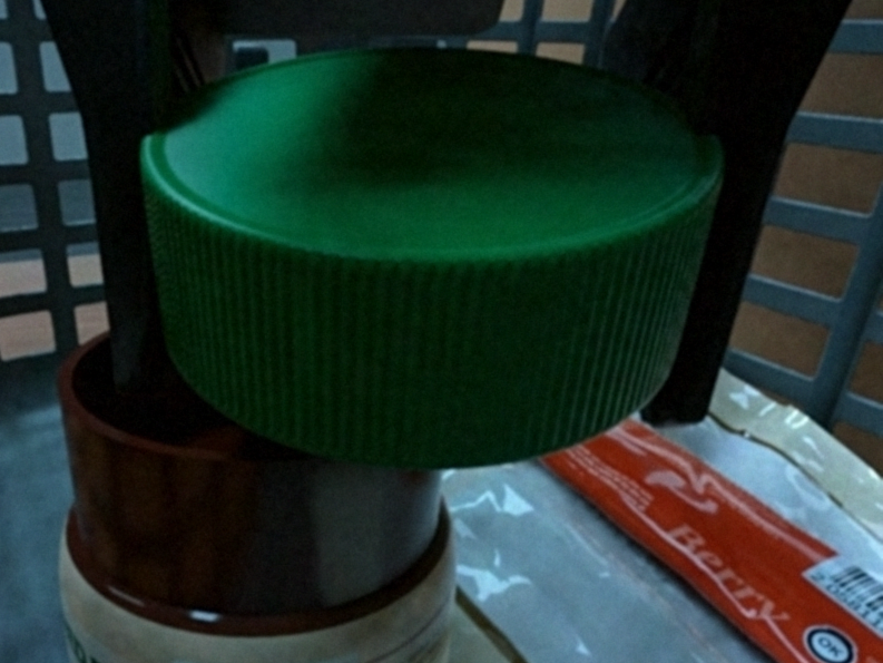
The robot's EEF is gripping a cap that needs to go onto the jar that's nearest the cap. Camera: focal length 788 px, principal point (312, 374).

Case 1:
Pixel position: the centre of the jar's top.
(259, 362)

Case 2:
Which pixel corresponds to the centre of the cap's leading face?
(411, 299)

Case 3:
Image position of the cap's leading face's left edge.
(167, 301)

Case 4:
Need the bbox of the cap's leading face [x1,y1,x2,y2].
[164, 194, 674, 473]

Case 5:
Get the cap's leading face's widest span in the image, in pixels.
512 px

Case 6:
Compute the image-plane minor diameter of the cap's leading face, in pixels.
278 px

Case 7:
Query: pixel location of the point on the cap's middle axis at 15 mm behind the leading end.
(417, 197)

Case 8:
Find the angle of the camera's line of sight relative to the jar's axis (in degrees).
67°

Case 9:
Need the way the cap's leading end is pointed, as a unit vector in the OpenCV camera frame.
[0.03, 0.79, 0.61]

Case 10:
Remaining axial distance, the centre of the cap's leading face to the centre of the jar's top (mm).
12 mm

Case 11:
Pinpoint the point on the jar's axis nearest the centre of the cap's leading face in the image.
(257, 283)

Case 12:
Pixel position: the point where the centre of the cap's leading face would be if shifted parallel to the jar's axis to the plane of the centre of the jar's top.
(406, 380)

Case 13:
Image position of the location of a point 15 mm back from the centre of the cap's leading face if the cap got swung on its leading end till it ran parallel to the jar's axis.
(418, 188)

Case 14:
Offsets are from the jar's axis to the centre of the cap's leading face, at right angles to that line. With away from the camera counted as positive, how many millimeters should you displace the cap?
6 mm

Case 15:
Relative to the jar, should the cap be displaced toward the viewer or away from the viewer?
Away from the viewer

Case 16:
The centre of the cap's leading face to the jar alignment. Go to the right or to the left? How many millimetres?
Left, 22 mm

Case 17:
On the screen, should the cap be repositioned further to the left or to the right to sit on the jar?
It should be repositioned further to the left.

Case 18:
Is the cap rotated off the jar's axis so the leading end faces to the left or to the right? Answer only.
Right

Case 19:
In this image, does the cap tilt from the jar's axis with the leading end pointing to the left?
No

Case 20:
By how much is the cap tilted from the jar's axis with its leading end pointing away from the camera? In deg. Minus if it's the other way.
13

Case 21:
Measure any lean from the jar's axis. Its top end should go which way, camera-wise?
Away from the camera.
